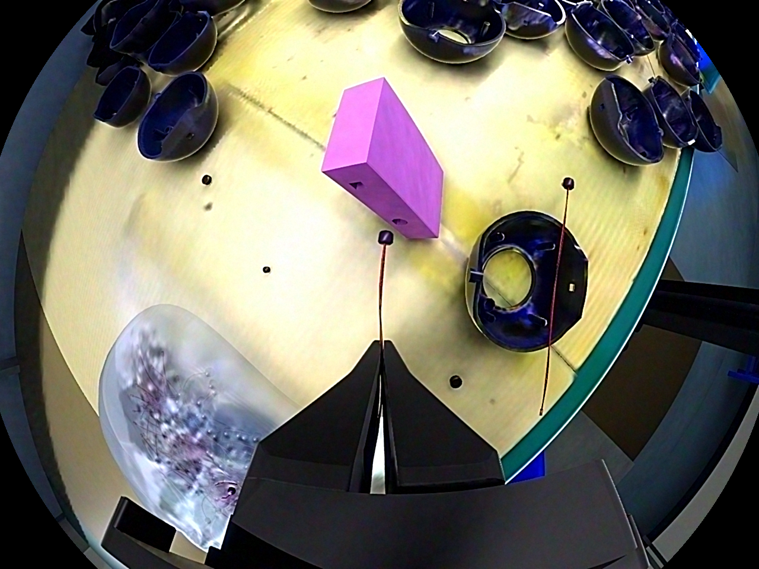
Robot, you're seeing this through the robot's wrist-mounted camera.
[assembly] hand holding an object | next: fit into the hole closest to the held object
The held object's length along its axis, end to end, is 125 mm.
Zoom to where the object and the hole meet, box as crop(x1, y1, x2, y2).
crop(340, 170, 460, 290)
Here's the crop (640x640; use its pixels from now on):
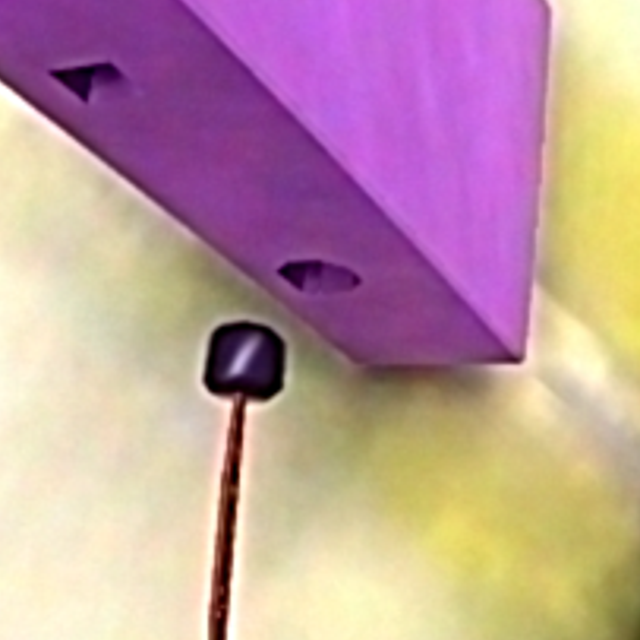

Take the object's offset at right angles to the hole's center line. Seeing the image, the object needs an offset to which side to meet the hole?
The right

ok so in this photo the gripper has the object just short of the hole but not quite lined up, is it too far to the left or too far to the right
too far to the left

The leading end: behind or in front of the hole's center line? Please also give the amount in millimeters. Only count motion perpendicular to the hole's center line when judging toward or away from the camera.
In front, 5.0 mm

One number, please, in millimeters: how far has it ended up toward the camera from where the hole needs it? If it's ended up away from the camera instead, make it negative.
+5.0 mm

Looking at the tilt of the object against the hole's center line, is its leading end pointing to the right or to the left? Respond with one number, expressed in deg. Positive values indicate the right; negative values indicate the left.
-3
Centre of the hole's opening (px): [322, 278]
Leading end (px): [246, 331]
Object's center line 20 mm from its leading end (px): [225, 588]
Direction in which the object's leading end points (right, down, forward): [0.08, -0.99, 0.13]
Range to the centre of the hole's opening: 12.1 cm
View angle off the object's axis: 72°
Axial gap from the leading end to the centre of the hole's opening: 7.0 mm
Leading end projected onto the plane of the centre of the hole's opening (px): [258, 247]
